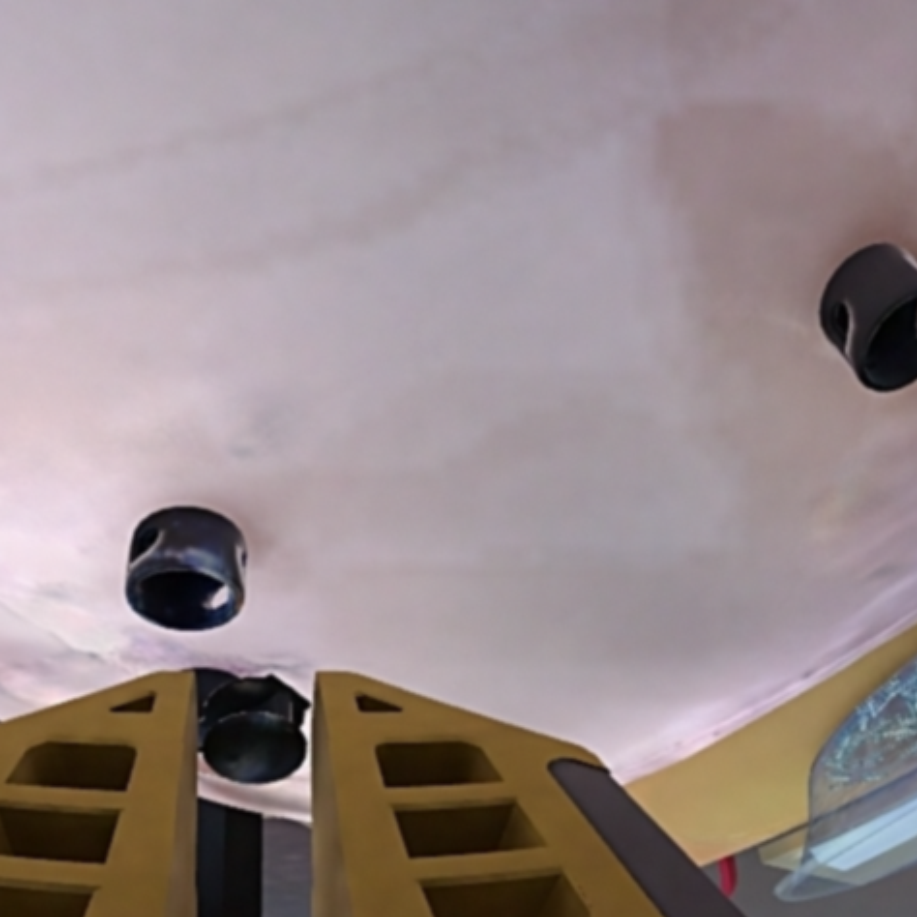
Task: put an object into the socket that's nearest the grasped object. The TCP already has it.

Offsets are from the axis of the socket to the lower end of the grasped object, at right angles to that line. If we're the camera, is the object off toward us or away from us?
away from us

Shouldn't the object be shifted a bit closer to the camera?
Yes

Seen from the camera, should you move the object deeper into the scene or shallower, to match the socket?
Shallower

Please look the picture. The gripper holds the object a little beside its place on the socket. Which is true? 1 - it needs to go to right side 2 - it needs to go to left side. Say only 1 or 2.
2

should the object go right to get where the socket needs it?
no

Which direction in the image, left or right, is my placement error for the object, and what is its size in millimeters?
Right, 10.0 mm

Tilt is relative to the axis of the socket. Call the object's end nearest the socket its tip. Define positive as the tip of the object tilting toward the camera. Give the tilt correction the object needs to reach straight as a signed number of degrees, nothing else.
16

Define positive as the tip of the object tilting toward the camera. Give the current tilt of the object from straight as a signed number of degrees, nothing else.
-16

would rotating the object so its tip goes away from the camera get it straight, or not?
no
